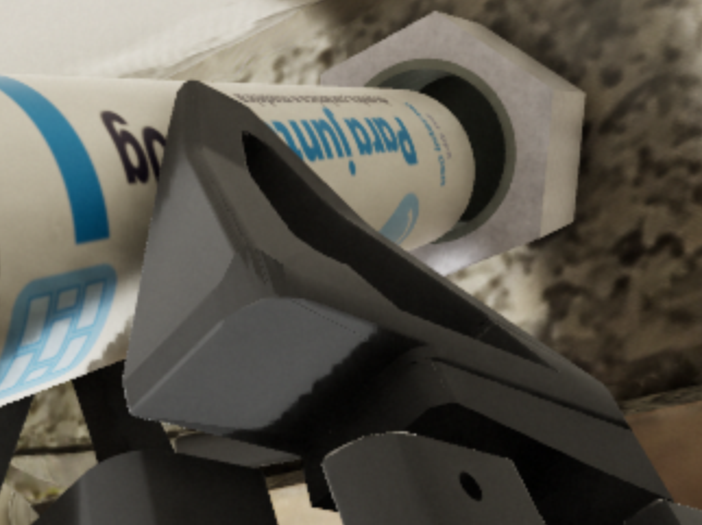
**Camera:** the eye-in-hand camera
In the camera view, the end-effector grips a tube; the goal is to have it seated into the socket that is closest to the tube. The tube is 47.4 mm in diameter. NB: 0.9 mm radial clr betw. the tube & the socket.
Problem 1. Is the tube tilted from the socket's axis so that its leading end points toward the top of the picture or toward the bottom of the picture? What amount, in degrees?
1 degree up
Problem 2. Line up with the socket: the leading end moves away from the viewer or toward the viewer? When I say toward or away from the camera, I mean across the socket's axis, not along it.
Toward
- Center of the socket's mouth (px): [423, 151]
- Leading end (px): [396, 168]
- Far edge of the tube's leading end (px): [325, 176]
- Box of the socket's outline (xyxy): [348, 68, 504, 233]
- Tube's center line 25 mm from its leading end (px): [362, 174]
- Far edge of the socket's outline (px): [348, 160]
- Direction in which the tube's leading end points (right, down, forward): [0.49, -0.03, 0.87]
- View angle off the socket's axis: 20 degrees
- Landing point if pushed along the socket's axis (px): [401, 168]
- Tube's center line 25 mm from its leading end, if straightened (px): [362, 173]
